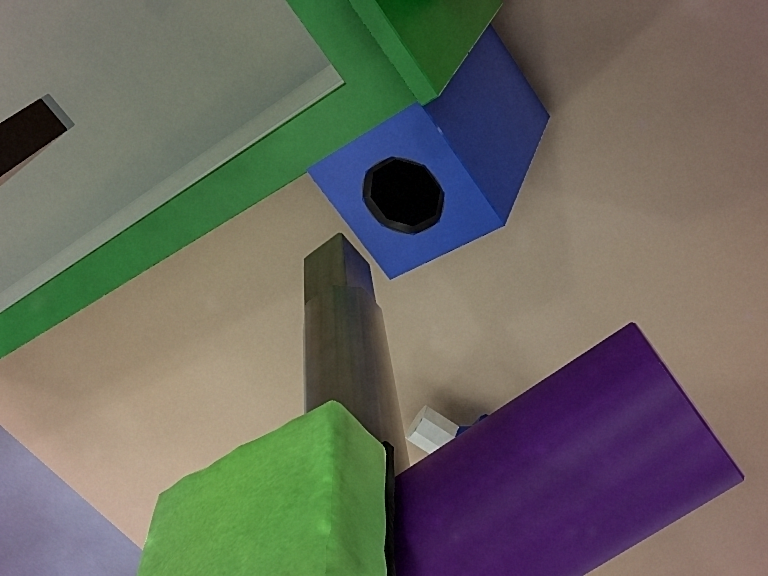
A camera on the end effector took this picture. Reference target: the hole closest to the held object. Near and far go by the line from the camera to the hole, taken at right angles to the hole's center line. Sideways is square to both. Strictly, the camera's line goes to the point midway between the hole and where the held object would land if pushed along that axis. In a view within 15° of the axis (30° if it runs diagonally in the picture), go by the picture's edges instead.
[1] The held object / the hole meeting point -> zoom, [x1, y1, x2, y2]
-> [170, 110, 480, 420]
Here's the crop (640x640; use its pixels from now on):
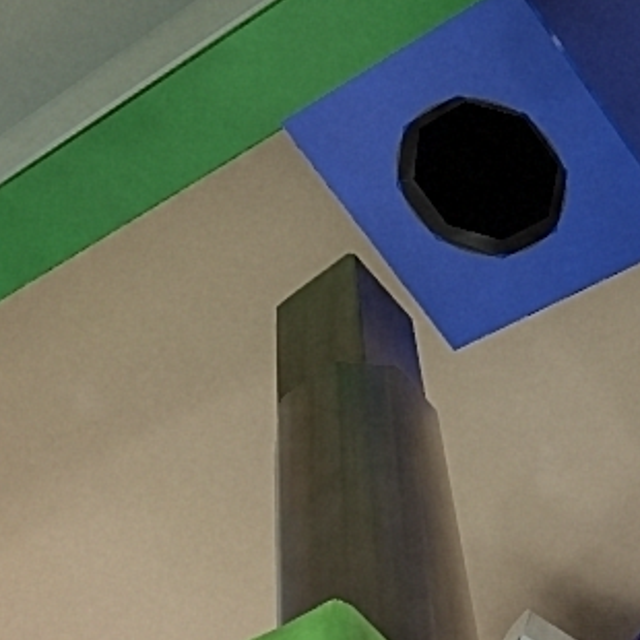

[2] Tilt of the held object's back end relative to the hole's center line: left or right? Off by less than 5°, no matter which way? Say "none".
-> right

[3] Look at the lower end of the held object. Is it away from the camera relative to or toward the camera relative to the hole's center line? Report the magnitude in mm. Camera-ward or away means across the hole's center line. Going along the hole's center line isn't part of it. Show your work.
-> Leading end at [342, 299], hole at [480, 178]
Gap along the axis ≈ 21.7 mm
Pushed straight in, it lands at [428, 173]
Its miss has a component of 24.5 px away from the camera
Scale that way ≈ 9.24 px/mm
Offset = 24.5 / 9.24 = 2.7 mm
=> away, 2.7 mm

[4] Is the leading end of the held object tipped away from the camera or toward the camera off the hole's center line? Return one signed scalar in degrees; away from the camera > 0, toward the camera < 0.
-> +19
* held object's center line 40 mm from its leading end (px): [369, 577]
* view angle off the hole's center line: 34°
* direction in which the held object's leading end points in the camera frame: [-0.09, -0.46, 0.88]
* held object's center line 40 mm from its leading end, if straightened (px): [119, 627]
